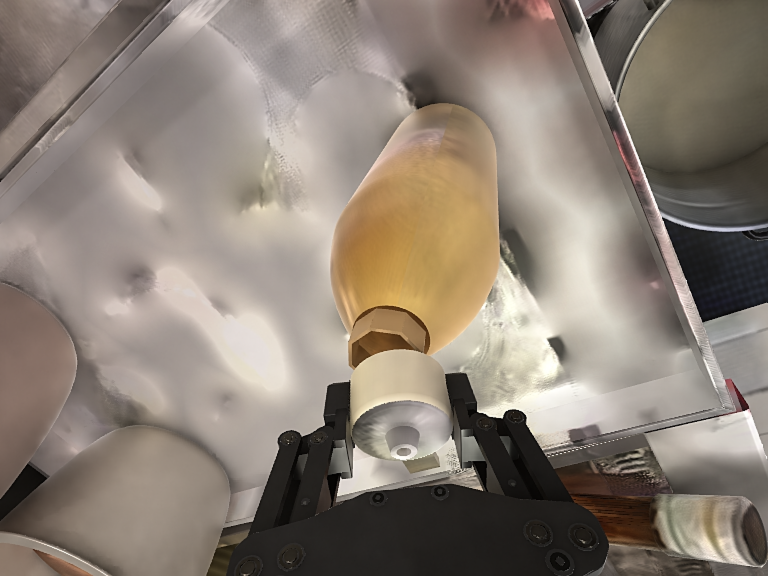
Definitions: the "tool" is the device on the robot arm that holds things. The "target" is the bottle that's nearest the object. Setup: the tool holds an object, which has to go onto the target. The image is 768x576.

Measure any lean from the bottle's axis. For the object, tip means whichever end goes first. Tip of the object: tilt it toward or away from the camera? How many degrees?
Away, 2°
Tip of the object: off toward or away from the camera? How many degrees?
Toward, 2°
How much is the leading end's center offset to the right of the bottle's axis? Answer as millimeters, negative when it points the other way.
+7.0
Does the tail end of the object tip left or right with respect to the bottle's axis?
right
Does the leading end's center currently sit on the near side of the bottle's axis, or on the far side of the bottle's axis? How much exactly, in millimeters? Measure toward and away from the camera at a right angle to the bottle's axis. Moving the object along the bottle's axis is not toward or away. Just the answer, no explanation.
4.0 mm to the far side
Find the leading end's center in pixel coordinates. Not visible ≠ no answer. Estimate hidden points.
(397, 381)
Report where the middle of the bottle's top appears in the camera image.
(384, 359)
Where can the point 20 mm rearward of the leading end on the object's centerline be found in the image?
(401, 424)
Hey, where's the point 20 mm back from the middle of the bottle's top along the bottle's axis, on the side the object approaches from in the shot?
(374, 396)
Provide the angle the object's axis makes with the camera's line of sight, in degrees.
49
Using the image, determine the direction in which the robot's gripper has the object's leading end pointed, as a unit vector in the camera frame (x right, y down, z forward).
[-0.04, -0.60, 0.80]
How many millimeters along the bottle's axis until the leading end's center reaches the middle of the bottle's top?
5.8 mm
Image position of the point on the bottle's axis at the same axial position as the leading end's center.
(381, 369)
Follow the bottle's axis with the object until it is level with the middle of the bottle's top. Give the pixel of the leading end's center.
(399, 370)
